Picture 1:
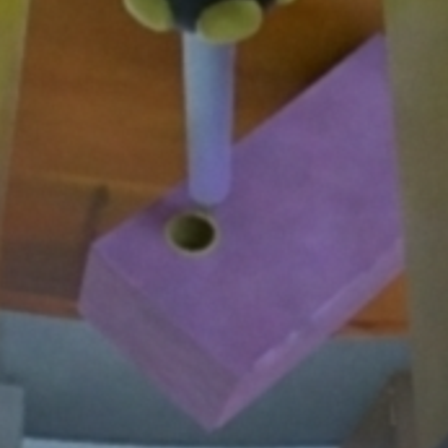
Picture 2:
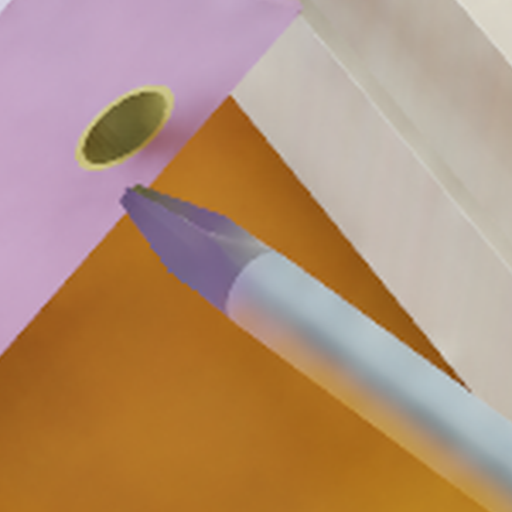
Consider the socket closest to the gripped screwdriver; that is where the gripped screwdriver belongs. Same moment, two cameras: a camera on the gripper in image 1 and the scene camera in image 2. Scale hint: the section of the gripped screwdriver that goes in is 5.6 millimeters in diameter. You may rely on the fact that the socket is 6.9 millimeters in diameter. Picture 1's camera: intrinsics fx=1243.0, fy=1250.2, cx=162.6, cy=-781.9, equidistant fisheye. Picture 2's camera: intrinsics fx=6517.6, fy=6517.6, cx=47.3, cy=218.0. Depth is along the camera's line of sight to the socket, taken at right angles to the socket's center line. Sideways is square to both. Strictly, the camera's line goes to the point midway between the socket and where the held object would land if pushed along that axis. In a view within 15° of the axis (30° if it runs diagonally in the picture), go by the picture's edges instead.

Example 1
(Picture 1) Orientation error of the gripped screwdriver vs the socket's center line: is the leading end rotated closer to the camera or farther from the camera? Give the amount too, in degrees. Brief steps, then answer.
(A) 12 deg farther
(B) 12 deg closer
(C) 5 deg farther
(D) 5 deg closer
If it were straight, the gripped screwdriver would be seen about 30° from end-on
It's seen about 18° from end-on
Its tail end leans 30 - 18 = 12° closer to the camera, so its leading end points farther from the camera
Answer: A
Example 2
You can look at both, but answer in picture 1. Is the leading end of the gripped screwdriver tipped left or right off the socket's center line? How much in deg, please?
5 deg right
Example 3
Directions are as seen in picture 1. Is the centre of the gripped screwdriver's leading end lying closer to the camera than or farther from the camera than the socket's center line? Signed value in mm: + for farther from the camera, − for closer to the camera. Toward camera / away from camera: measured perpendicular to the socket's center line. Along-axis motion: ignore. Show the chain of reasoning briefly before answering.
Picture 1: leading end at (209,213), socket at (192,233)
Picture 2: leading end at (128,192), socket at (124,127)
Let g be the gap along the axis, d the offset away from picture 1's camera, and s the offset to the right in picture 1
s ≈ 1.5 mm
In picture 1 it looks 3.8 mm out along the axis: 0.48 g + 0.87 d - 0.01 s = 3.8
In picture 2 it looks 3.6 mm out along the axis: 0.88 g + 0.37 d - 0.3 s = 3.6
Solving: g = 3.6 mm, d = 2.4 mm
Answer: 2.4
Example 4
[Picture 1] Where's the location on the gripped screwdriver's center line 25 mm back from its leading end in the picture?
(209,160)
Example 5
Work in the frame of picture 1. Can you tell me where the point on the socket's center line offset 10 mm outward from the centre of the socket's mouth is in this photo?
(201,203)
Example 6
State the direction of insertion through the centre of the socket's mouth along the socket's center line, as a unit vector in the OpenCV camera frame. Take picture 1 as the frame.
[-0.12, 0.96, 0.27]
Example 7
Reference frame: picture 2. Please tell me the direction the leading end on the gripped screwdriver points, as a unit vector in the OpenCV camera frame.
[-0.66, -0.50, 0.56]
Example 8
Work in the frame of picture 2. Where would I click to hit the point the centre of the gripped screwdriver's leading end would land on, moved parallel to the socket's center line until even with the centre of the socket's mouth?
(98,156)
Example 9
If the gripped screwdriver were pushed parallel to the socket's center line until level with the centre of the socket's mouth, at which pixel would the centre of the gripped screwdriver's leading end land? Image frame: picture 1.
(205,223)
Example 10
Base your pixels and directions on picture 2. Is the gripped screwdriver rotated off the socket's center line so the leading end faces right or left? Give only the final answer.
left
